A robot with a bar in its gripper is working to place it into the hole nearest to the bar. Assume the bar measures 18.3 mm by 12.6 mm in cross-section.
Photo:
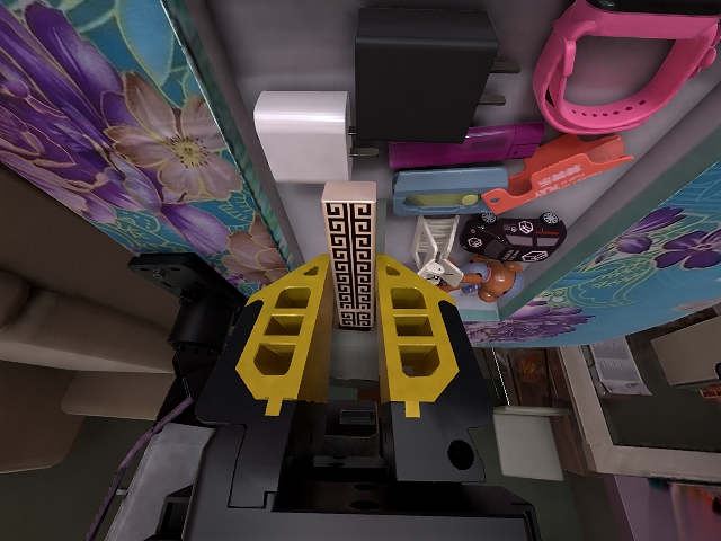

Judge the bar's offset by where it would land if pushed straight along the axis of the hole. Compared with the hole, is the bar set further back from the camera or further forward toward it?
Further forward

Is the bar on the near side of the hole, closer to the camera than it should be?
Yes

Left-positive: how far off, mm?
-2 mm

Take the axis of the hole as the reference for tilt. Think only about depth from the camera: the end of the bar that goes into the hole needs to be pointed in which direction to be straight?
Away from the camera

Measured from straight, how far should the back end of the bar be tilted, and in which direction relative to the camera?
12.3°, toward the camera

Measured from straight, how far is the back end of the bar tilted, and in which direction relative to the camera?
12.3°, away from the camera
